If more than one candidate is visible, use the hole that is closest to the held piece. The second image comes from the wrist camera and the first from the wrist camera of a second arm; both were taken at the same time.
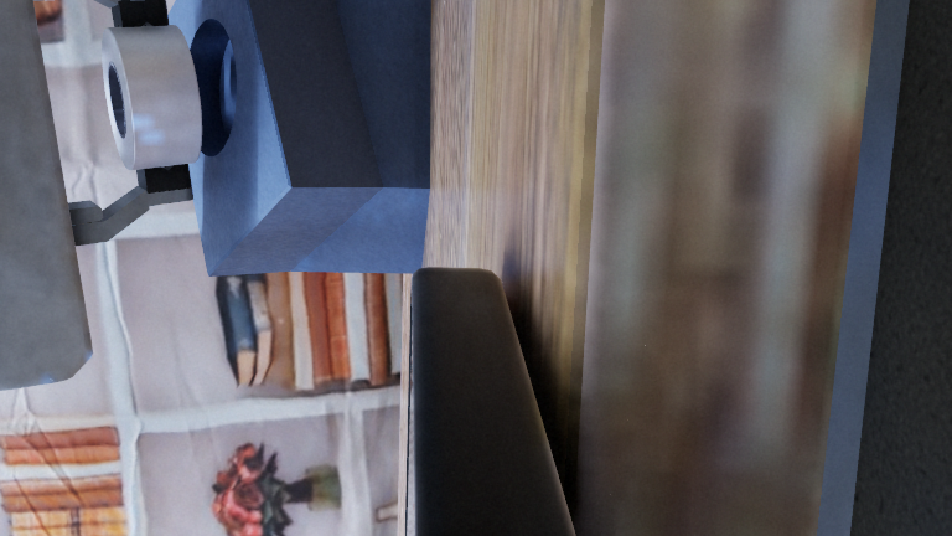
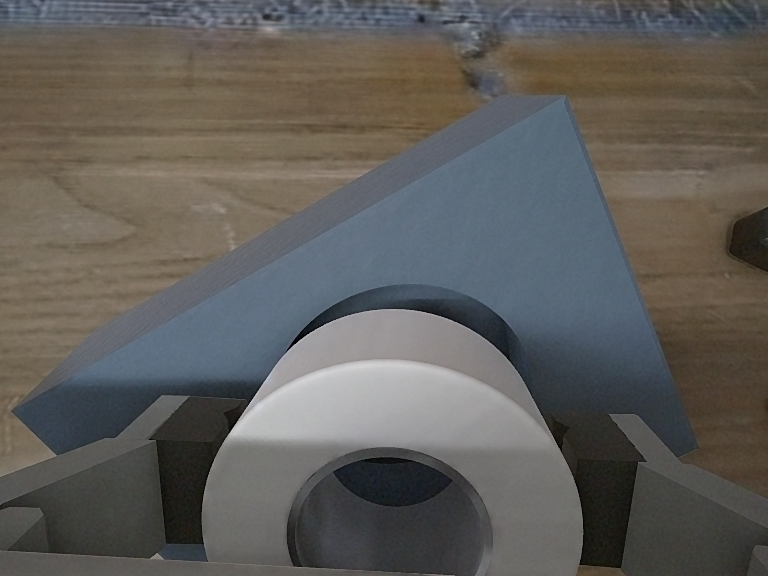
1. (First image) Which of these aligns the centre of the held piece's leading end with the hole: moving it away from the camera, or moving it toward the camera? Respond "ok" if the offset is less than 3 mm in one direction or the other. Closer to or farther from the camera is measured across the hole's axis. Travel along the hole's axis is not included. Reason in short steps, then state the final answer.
The first image: leading end at (183, 95), hole at (209, 88)
The second image: leading end at (394, 445), hole at (404, 406)
Let g be the gap along the axis, d the offset away from the first image's camera, and s the offset downward in the first image
s ≈ 3.2 mm
In the first image it looks 9.7 mm out along the axis: 0.93 g + 0.36 d = 9.7
In the second image it looks 6.4 mm out along the axis: 0.57 g - 0.8 d - 0.19 s = 6.4
Solving: g = 10.8 mm, d = -1.0 mm
=> ok
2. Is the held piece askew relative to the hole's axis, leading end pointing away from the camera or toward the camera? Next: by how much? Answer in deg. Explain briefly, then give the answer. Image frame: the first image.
Leading end at (183, 95)
20 mm back along its center line: (130, 99)
If it were straight, that would be at (131, 91)
The difference has a component of 2.0 px away from the camera
At about 0.82 px/mm, that's 2.0 / 0.82 = 2.4 mm
Its tail end leans asin(2.4 / 20) = 7° that way, so its leading end points toward the camera
=> Toward, 7 degrees
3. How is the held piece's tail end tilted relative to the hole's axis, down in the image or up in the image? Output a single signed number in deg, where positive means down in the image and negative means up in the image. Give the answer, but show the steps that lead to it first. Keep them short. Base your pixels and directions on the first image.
Leading end at (183, 95)
20 mm back along its center line: (130, 99)
If it were straight, that would be at (131, 91)
The difference has a component of 7.6 px down in the image
At about 2.68 px/mm, that's 7.6 / 2.68 = 2.8 mm
Its tail end leans asin(2.8 / 20) = 8° that way, so its leading end points up in the image
=> 8
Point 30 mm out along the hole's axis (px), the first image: (132, 83)
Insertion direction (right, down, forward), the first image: [0.79, -0.06, 0.61]
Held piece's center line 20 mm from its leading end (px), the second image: (390, 517)
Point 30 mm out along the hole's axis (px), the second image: (429, 521)
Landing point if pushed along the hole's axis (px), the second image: (388, 411)
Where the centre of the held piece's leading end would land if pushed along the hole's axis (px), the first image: (210, 96)
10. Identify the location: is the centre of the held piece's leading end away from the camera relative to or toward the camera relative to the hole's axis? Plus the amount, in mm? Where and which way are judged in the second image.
Away, 0.4 mm
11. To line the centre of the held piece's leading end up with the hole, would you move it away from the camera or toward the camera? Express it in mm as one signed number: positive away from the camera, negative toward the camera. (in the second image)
-0.4
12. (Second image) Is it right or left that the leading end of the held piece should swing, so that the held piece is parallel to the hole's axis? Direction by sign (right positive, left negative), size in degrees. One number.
-6
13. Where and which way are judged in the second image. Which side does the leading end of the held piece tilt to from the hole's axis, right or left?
Right
